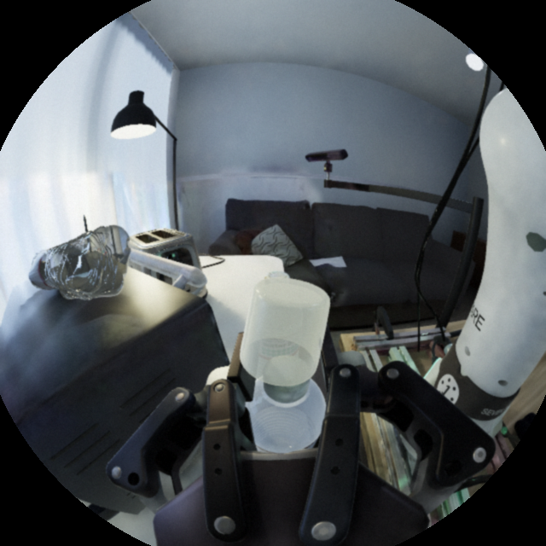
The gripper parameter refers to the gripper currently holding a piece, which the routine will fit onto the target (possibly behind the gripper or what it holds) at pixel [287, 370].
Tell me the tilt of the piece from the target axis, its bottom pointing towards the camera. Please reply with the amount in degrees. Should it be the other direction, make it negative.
8.5

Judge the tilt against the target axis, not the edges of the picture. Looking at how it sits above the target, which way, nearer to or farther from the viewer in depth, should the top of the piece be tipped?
Toward the viewer

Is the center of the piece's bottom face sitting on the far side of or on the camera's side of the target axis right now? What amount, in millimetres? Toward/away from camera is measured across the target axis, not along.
2.8 mm to the camera's side

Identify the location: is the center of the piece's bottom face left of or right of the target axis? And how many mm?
4.7 mm left

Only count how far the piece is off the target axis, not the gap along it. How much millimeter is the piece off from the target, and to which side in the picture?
4.7 mm to the left

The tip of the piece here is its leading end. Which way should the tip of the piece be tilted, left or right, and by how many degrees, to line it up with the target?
Right, 7.6 degrees

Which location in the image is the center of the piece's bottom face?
(278, 358)

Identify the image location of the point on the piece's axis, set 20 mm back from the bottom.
(285, 325)

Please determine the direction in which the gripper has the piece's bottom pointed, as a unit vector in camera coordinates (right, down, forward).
[-0.15, 0.95, 0.27]

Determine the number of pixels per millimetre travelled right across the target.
1.8

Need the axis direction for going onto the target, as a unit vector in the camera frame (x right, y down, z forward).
[-0.01, 0.91, 0.41]

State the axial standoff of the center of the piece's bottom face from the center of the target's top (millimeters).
13.0

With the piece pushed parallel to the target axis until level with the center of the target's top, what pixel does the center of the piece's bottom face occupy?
(278, 373)

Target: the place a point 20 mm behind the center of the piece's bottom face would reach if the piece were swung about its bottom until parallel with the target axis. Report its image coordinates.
(279, 328)
